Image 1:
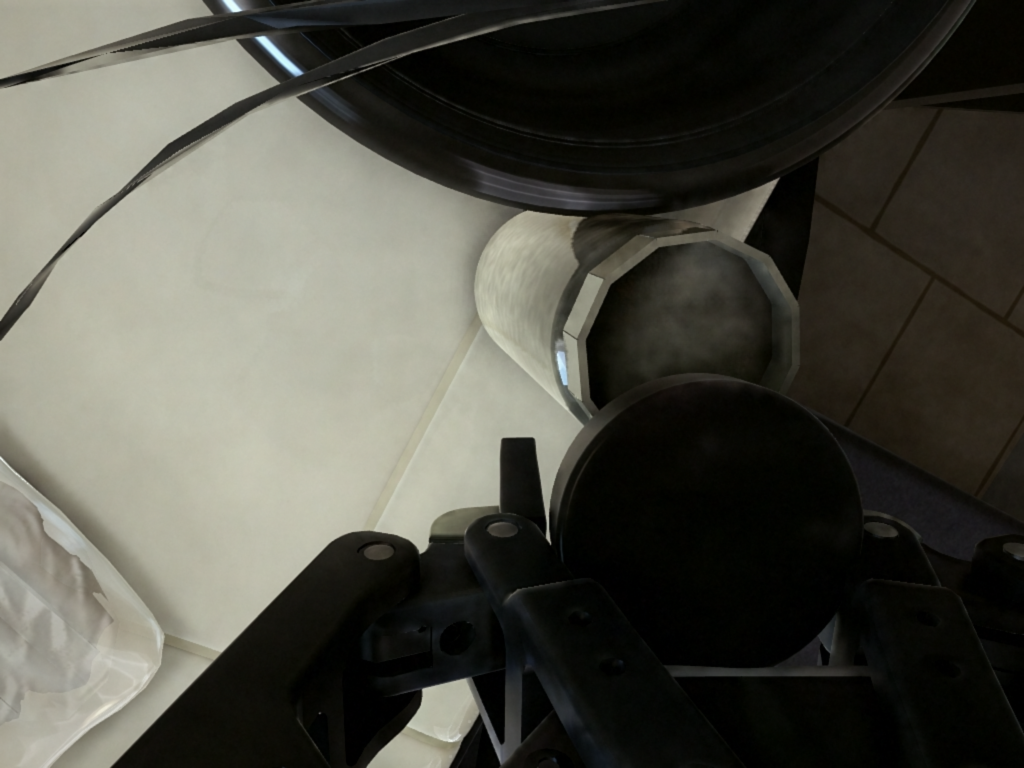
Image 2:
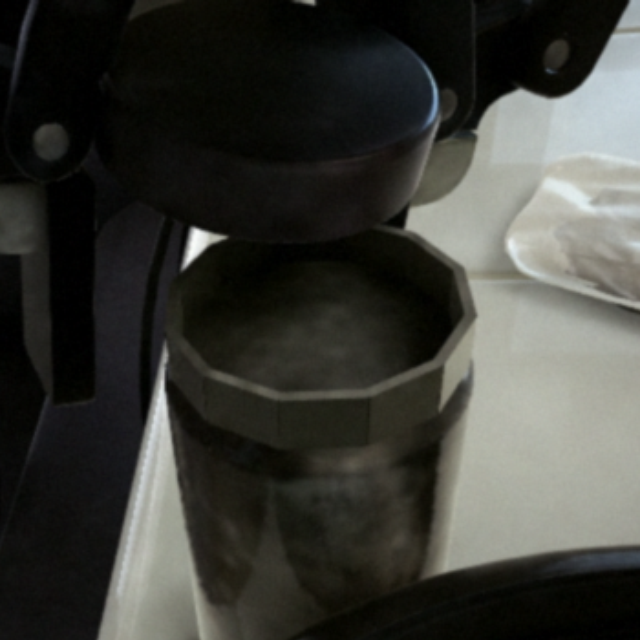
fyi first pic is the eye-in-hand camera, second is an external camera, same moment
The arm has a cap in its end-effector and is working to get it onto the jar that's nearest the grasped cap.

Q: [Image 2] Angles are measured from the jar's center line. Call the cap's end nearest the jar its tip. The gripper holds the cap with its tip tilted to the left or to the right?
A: The tip is tilted to the left.

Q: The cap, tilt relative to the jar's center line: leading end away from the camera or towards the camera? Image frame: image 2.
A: away

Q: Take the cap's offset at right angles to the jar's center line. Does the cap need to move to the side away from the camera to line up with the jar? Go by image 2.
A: No

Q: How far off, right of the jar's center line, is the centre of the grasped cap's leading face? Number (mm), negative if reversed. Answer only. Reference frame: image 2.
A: -7.2

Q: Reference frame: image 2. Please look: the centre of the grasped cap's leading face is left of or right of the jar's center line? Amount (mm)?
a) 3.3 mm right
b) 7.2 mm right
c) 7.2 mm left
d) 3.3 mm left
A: c

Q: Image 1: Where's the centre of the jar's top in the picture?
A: (692, 352)

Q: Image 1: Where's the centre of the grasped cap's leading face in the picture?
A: (692, 516)

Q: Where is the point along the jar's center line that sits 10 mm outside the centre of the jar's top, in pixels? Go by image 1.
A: (720, 366)

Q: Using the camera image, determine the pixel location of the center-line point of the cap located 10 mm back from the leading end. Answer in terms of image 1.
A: (711, 535)

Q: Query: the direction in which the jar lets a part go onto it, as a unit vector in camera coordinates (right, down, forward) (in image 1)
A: [-0.21, -0.24, 0.95]

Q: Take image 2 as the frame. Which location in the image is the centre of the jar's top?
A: (315, 299)

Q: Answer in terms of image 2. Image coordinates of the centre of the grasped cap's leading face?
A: (256, 145)

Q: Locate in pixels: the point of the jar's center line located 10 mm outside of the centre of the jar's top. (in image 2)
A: (315, 230)

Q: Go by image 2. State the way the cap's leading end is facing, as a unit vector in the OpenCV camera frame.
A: [-0.07, 0.67, 0.74]

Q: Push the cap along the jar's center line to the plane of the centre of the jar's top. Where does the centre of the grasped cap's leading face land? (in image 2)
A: (259, 206)

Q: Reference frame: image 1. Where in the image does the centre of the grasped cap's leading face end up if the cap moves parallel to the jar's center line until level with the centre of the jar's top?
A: (667, 493)
